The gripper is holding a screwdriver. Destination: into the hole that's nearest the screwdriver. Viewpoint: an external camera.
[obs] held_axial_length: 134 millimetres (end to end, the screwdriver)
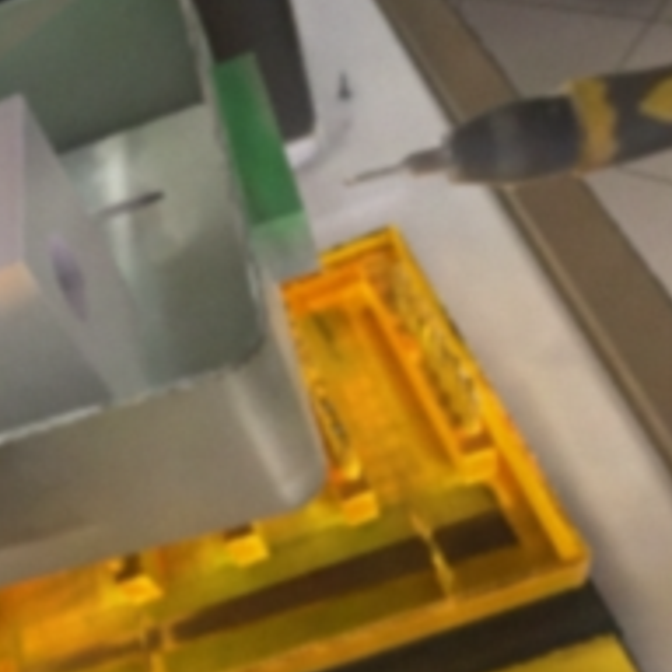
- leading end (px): (344, 182)
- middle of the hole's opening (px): (71, 279)
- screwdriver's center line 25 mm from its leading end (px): (499, 147)
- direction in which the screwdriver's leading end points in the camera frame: [-0.96, 0.18, 0.20]
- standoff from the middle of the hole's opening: 50 mm
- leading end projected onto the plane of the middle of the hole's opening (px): (71, 279)
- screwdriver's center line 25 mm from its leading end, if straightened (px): (492, 129)

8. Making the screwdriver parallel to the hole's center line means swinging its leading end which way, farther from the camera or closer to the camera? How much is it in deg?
3° closer

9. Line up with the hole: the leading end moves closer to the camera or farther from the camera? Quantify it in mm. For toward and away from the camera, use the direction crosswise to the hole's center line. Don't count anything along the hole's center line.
Hard to tell from this view: probably between 4 mm closer and 6 mm farther. I'd look again from closer, or from another side.

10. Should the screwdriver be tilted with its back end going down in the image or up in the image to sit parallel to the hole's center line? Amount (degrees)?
7° up

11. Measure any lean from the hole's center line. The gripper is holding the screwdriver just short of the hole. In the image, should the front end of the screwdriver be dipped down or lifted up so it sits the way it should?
down
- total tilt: 8°
